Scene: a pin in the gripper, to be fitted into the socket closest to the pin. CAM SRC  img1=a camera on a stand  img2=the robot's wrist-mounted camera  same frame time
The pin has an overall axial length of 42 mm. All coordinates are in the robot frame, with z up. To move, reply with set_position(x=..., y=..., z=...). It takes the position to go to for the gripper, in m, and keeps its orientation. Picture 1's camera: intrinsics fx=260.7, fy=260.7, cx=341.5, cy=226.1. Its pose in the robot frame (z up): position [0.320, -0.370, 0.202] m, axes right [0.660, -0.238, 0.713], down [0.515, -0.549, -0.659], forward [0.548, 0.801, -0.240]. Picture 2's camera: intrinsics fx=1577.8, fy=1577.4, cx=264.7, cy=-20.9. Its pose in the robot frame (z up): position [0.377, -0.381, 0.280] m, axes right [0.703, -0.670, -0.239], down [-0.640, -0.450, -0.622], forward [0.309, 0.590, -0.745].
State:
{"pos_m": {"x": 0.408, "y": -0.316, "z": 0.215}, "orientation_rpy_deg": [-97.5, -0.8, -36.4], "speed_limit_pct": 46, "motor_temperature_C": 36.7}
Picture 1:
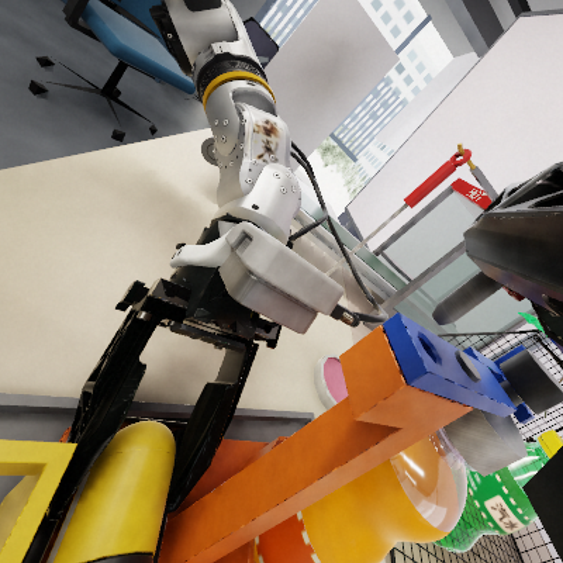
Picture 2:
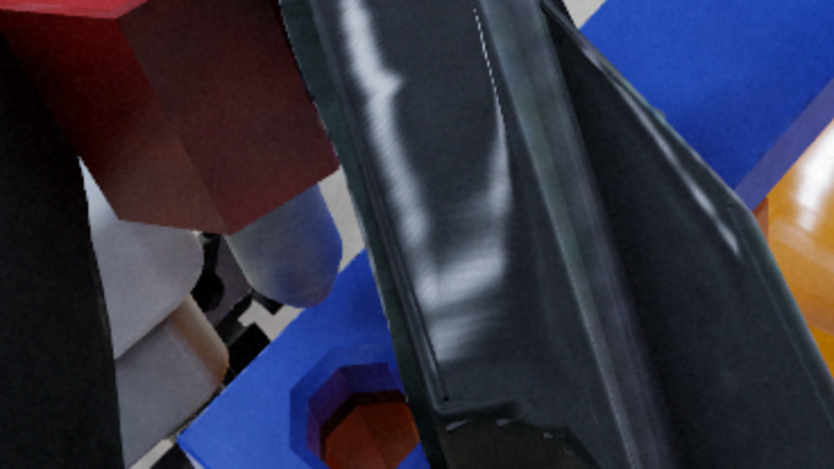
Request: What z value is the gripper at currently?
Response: 0.215 m
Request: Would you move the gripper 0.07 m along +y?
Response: set_position(x=0.408, y=-0.246, z=0.215)
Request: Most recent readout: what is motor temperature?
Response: 36.7 C
